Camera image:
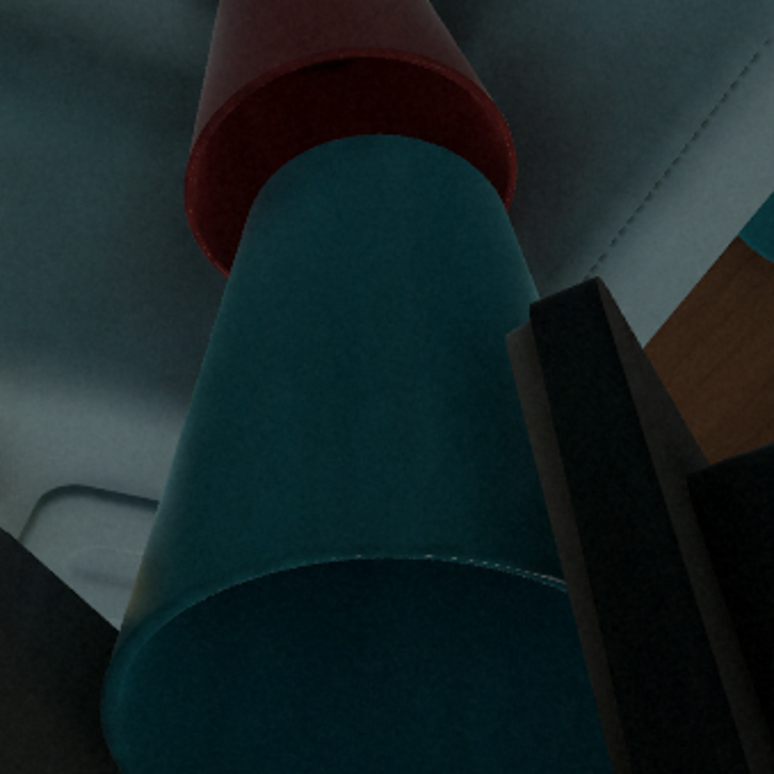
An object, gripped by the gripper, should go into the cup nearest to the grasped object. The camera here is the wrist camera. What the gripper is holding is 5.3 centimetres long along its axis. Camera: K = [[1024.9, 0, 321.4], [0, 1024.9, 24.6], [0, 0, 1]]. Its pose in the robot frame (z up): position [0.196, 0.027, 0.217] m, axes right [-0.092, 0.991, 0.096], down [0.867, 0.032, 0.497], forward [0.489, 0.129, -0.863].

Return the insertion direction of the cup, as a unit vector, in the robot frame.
[0.00, 0.00, -1.00]
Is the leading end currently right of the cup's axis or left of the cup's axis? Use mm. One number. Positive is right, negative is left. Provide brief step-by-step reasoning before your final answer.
Leading end at (377, 243), cup at (352, 192)
Gap along the axis ≈ 9.2 mm
Pushed straight in, it lands at (366, 193)
Its miss has a component of 13.4 px right
Scale that way ≈ 8.04 px/mm
Offset = 13.4 / 8.04 = 1.7 mm
Final answer: 1.7
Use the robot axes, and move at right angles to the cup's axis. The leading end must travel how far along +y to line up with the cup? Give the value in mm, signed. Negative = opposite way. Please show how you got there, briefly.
Move right ≈ -1.7 mm, along [-0.26, 0.96, 0.00]
Move farther from the camera ≈ -0.5 mm, along [0.96, 0.26, 0.00]
y: -1.7 × 0.96 + -0.5 × 0.26 = -1.8 mm
Final answer: -1.8
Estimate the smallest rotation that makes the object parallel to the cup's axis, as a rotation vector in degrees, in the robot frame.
[-7, 1, 0]
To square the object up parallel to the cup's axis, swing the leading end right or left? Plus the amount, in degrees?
left, 7 degrees
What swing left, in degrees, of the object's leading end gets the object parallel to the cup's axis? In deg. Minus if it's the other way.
7
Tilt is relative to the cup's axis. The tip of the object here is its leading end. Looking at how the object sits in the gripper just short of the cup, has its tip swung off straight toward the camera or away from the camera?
Its tip has swung 3° away from the camera.
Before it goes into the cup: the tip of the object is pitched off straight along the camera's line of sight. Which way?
Away from the lens
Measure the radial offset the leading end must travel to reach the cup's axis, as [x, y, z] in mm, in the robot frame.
[-0.1, -1.8, 0.0]
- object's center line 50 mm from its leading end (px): (391, 689)
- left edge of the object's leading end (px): (246, 259)
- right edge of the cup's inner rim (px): (508, 161)
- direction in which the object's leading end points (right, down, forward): [0.03, -0.47, 0.88]
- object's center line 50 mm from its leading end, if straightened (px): (472, 699)
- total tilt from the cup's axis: 7 degrees
